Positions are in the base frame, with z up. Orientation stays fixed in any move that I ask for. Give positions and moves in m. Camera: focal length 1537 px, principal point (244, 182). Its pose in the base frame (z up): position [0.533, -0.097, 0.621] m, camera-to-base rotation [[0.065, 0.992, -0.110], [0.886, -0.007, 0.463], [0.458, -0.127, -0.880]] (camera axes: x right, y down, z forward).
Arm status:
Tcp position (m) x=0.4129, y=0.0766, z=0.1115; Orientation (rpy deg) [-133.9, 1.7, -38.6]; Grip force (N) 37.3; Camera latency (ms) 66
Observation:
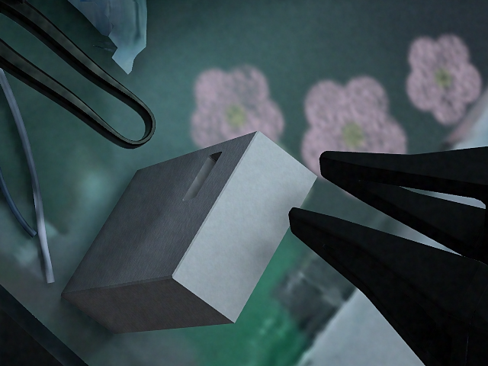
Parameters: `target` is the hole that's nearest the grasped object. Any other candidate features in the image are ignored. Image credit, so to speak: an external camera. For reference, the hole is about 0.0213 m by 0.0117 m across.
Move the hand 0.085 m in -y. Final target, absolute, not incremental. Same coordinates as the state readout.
x=0.4129, y=-0.0084, z=0.1115
